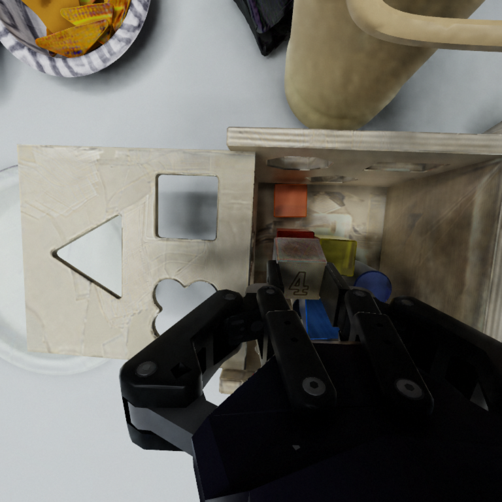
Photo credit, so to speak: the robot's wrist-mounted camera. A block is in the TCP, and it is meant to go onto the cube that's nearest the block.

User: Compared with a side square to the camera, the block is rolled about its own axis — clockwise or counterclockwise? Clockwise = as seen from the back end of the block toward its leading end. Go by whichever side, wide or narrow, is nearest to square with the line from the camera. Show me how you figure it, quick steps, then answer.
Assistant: Across its leading end, its midline runs from (272, 255) to (315, 256)
Square to the camera, that would run from (273, 260) to (315, 251)
So it's rolled about 16° clockwise
=> Clockwise
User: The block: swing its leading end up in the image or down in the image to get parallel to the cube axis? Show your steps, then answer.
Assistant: Leading end at (294, 255)
20 mm back along its center line: (297, 273)
If it were straight, that would be at (296, 260)
The difference has a component of 13.9 px down in the image
At about 1.59 px/mm, that's 13.9 / 1.59 = 8.7 mm
Its back end leans asin(8.7 / 20) = 26° that way, so its leading end points up in the image
=> Down
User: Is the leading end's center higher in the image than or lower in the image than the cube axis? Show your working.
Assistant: Leading end at (294, 255), cube at (295, 249)
Gap along the axis ≈ 26.6 mm
Pushed straight on, it lands at (291, 251)
Its miss has a component of 1.7 px down in the image
Scale that way ≈ 1.27 px/mm
Offset = 1.7 / 1.27 = 1.3 mm
=> Lower
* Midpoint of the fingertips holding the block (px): (298, 274)
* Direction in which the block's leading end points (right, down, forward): [0.01, -0.54, 0.84]
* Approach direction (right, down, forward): [0.08, -0.12, 0.99]
